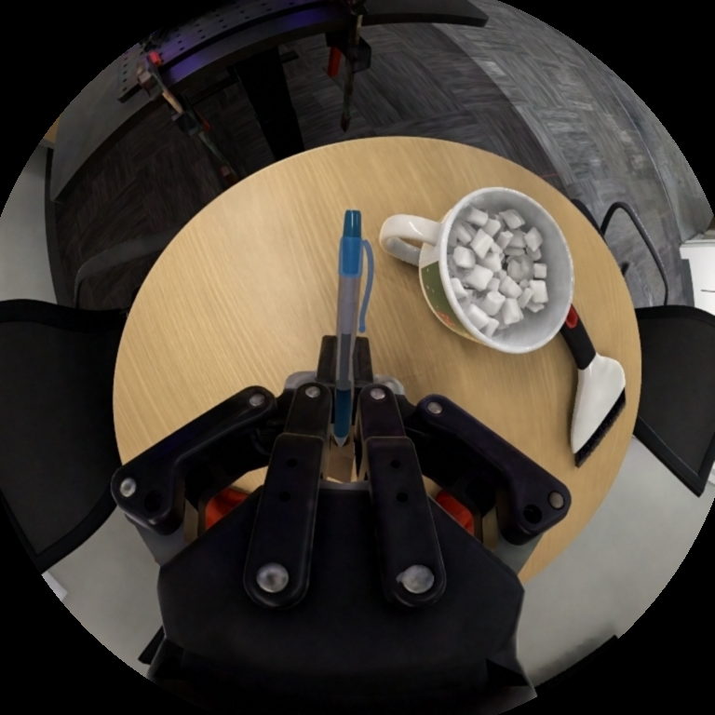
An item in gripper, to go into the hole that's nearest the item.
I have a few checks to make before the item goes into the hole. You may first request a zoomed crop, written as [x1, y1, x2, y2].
[300, 390, 400, 490]
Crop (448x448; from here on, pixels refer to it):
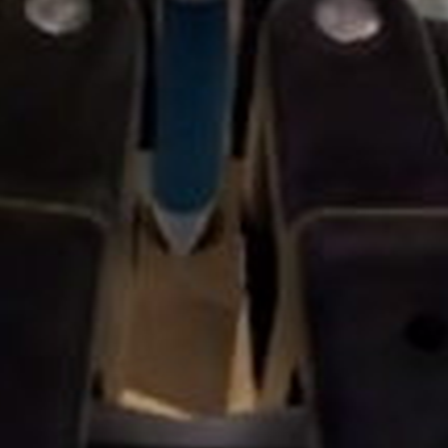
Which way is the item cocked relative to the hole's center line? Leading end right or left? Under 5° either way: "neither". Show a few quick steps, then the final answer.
Leading end at x=180, y=251
30 mm back along its center line: x=187, y=110
If it were straight, that would be at x=189, y=110
The difference has a component of 1.2 px left
At about 7.72 px/mm, that's 1.2 / 7.72 = 0.2 mm
Its tail end leans asin(0.2 / 30) = 0° that way
=> neither
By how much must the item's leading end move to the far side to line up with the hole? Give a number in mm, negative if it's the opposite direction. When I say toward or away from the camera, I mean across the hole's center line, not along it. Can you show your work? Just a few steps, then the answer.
Leading end at x=180, y=251, hole at x=183, y=220
Gap along the axis ≈ 1.0 mm
Pushed straight in, it lands at x=180, y=255
Its miss has a component of 35.3 px to the near side
Scale that way ≈ 5.21 px/mm
Offset = 35.3 / 5.21 = 6.8 mm
=> 6.8
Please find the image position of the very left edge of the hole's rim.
x=141, y=217
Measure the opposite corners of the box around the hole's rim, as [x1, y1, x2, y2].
[141, 189, 225, 253]
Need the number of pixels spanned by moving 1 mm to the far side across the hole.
5.1
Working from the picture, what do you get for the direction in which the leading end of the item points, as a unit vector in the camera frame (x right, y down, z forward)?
[-0.08, 0.83, 0.55]
